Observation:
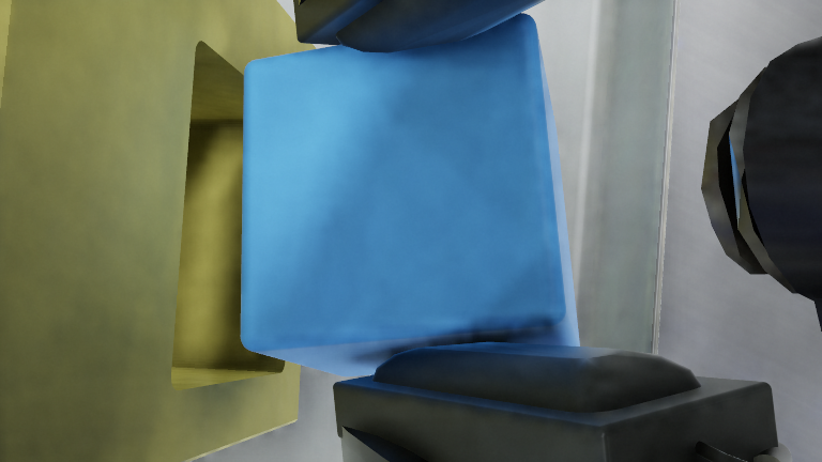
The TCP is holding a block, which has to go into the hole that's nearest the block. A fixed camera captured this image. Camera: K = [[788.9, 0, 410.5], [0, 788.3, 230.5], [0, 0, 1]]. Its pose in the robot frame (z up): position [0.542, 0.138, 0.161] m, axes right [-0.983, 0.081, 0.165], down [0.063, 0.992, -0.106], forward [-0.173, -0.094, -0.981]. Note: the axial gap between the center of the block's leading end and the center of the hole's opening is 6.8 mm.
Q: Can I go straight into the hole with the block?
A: Not yet. Tilt the block's back end 8 deg down in the image and 3 deg away from the camera, pivoting on its leading end. Turn it 9 deg counterclockwise, as seen from its back end. Then guide it straight in.

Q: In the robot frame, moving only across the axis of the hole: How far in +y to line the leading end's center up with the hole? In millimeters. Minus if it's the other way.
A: -0.4

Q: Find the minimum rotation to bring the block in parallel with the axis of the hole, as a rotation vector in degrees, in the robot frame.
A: [-3, -4, -7]

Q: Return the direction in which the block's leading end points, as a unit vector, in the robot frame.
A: [0.92, 0.01, -0.39]

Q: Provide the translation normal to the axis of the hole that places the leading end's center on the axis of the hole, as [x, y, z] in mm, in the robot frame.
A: [0.0, -0.4, 0.3]

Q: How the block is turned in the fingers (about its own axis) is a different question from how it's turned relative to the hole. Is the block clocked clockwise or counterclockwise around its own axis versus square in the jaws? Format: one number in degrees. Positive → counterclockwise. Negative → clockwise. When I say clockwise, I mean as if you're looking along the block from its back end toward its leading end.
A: -15

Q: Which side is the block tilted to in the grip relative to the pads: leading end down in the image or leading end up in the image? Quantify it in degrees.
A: 0 deg
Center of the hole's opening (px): (247, 230)
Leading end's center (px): (293, 234)
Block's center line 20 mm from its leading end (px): (431, 217)
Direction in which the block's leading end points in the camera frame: [-0.97, 0.11, 0.22]
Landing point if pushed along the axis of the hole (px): (248, 233)
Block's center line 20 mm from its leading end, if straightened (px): (434, 237)
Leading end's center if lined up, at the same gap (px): (293, 231)
